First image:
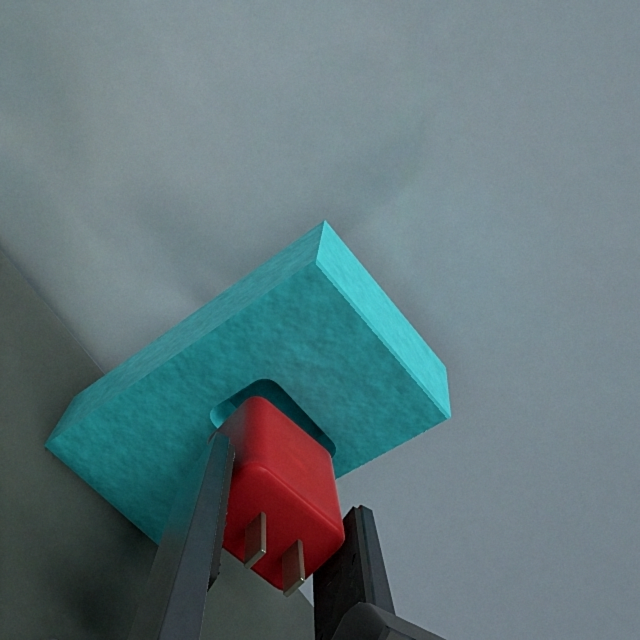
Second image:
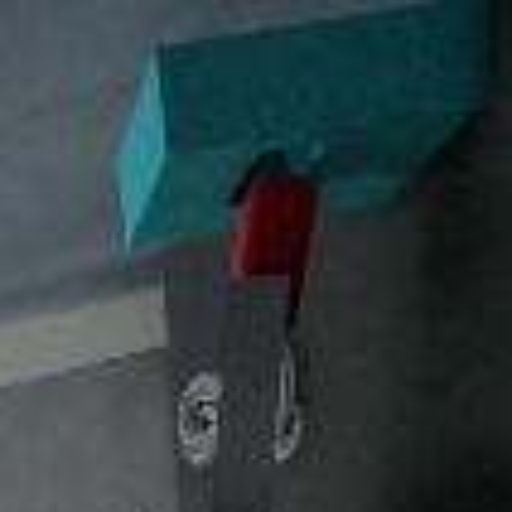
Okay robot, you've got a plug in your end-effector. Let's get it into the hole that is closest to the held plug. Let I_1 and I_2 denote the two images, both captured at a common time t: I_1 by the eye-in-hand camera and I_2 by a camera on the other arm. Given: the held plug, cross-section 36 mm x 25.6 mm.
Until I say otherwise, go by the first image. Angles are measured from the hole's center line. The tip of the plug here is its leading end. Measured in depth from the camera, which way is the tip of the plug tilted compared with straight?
Away from the camera

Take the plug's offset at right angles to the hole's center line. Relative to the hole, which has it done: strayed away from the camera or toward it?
away

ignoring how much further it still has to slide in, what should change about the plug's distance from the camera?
make it closer

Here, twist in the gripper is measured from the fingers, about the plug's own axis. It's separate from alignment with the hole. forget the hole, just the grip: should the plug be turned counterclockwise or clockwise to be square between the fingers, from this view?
counterclockwise

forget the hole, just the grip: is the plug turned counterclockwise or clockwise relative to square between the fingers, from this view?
clockwise

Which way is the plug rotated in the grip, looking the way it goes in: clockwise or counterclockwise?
clockwise

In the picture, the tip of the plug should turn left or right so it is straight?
right

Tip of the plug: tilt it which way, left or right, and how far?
6° to the right

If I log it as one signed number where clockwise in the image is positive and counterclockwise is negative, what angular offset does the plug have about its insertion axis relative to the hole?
-8°

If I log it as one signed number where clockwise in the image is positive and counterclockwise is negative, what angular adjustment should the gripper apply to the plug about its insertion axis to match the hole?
8°

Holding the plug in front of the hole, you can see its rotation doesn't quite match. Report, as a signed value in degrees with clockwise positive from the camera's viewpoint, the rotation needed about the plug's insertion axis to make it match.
+8 degrees
